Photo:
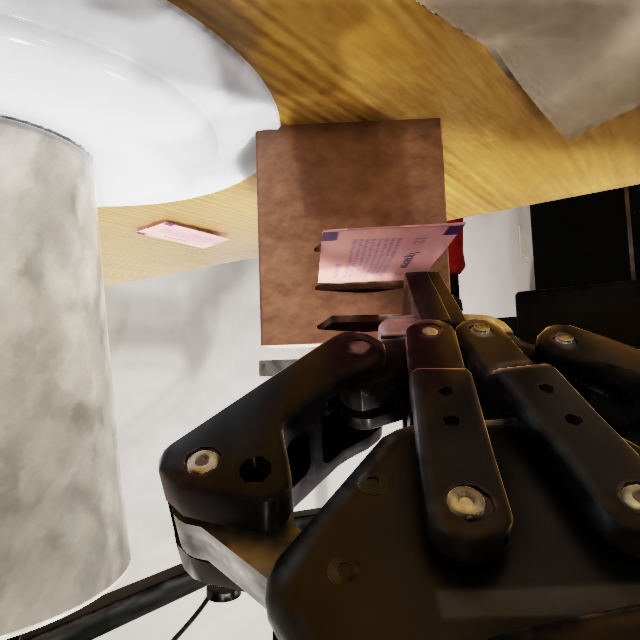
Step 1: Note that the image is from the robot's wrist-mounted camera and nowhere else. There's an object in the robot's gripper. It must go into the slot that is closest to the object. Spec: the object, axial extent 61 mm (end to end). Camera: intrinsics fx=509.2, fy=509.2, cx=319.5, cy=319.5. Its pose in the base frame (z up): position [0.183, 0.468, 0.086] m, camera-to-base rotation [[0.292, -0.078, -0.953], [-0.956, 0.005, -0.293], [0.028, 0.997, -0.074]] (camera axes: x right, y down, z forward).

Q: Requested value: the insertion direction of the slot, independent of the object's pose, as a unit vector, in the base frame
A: [-0.95, -0.32, 0.00]
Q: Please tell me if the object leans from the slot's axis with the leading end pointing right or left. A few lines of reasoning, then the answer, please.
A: Leading end at x=369, y=281
50 mm back along its center line: x=389, y=240
If it were straight, that would be at x=383, y=250
The difference has a component of 5.6 px right
At about 4.09 px/mm, that's 5.6 / 4.09 = 1.4 mm
Its back end leans asin(1.4 / 50) = 2° that way, so its leading end points left
So: left
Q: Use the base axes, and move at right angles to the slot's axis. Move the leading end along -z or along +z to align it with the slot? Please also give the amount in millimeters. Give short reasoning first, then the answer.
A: Move right ≈ 0.4 mm, along [0.32, -0.95, 0.03]
Move down in the image ≈ 0.0 mm, along [-0.01, 0.03, 1.00]
z: 0.4 × 0.03 + 0.0 × 1.0 = 0.0 mm
So: 0.0 mm
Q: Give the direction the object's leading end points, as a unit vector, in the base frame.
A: [-0.96, -0.29, 0.05]
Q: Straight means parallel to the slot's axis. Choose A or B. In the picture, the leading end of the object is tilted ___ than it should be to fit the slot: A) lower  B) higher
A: A
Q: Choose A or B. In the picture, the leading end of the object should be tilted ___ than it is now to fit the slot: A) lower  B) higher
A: B
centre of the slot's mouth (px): x=369, y=284
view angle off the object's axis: 13°
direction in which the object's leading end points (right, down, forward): [0.00, 0.13, 0.99]
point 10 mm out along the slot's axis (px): x=371, y=279
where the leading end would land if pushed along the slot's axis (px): x=367, y=284
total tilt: 3°
